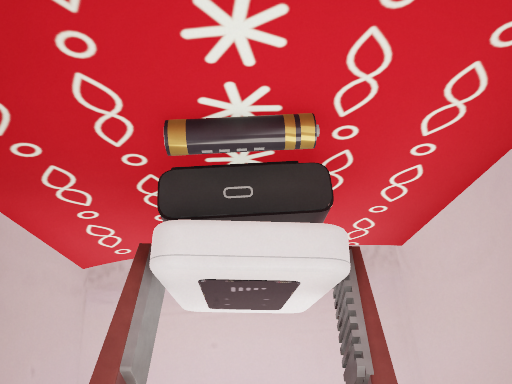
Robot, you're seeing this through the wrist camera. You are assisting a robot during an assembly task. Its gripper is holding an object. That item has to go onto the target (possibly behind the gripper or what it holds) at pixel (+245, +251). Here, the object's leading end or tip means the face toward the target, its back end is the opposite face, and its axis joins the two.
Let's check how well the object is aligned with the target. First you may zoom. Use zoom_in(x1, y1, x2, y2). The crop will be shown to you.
zoom_in(120, 50, 420, 350)
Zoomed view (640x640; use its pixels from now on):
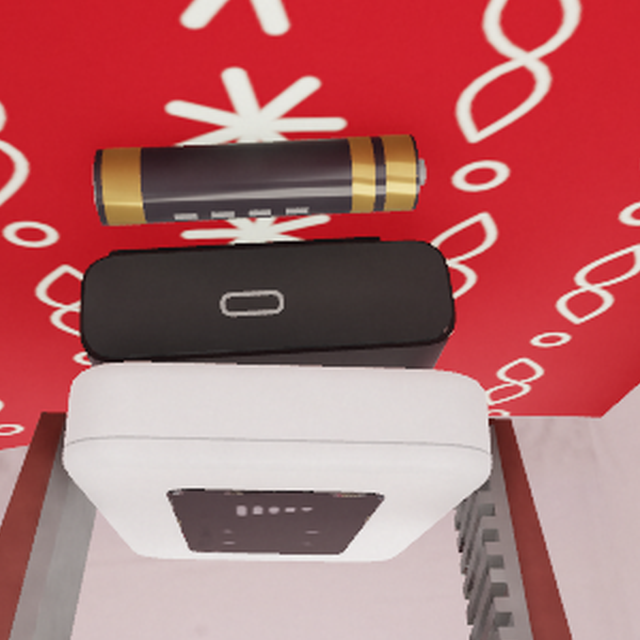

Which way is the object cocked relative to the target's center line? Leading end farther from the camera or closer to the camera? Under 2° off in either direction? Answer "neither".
neither

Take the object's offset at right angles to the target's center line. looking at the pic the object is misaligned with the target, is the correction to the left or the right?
to the left

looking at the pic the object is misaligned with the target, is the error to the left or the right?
to the right

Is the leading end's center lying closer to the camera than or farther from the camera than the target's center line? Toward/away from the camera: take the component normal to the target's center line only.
Closer

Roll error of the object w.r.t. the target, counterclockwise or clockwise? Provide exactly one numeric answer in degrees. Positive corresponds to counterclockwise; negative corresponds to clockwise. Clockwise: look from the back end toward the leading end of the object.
-1

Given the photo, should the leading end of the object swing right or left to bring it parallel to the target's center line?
Left

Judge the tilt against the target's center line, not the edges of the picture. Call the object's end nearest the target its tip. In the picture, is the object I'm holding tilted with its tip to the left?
No
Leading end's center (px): (272, 448)
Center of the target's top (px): (267, 429)
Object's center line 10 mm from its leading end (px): (271, 504)
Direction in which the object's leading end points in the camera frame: [0.01, -0.92, 0.39]
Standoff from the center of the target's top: 5 mm
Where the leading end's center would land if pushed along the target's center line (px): (270, 423)
